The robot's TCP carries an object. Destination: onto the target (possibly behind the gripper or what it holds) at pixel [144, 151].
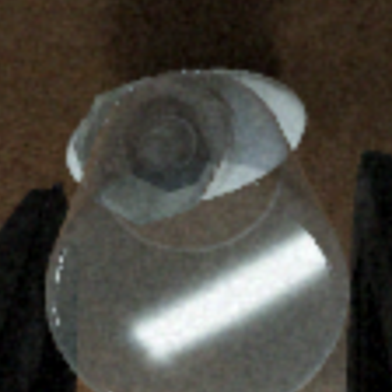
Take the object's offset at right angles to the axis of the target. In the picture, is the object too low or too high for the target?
It's too low in the picture.

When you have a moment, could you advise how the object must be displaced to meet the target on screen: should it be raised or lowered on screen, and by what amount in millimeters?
Raised, 1.6 mm

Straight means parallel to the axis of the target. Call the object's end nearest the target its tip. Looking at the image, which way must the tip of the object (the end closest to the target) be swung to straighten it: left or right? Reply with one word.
right

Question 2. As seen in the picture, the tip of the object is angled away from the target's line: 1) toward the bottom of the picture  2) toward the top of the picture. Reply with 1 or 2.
2

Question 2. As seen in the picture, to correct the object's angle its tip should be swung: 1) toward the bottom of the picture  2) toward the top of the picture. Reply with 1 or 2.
1

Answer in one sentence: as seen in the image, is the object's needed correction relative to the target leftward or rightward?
Its needed correction is leftward.

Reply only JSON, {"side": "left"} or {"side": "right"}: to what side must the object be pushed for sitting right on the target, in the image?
{"side": "left"}

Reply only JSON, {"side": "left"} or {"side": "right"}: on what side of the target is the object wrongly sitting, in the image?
{"side": "right"}
